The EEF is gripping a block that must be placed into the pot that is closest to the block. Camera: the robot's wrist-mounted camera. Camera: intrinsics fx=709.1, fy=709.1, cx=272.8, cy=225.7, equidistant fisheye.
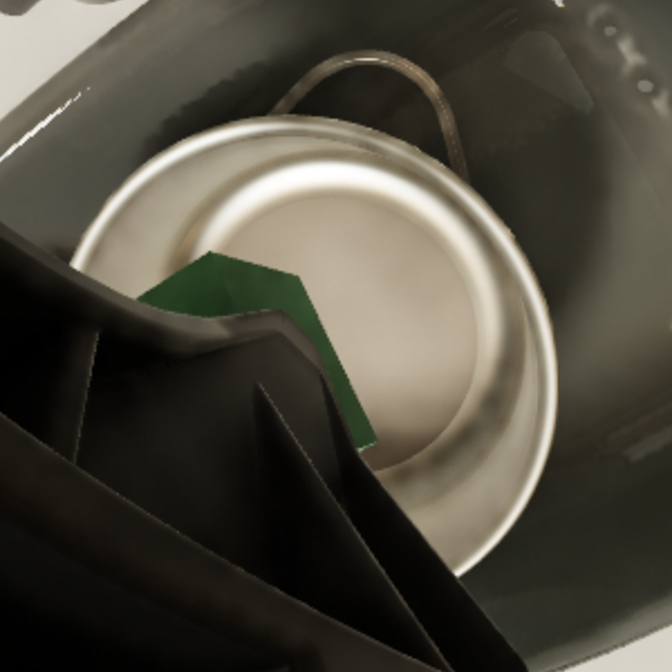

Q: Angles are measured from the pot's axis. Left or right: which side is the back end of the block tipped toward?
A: Left
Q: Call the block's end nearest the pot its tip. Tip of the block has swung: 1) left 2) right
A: 2
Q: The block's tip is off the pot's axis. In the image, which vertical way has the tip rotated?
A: Down
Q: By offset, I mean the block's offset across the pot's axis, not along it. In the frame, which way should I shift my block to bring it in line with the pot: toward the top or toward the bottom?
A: bottom
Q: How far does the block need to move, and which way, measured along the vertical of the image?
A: 4.4 mm toward the bottom
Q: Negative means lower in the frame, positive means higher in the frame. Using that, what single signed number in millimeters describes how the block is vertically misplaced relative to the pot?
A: +4.4 mm
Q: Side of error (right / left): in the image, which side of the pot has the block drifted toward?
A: Right
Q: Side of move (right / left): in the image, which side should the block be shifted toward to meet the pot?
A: Left
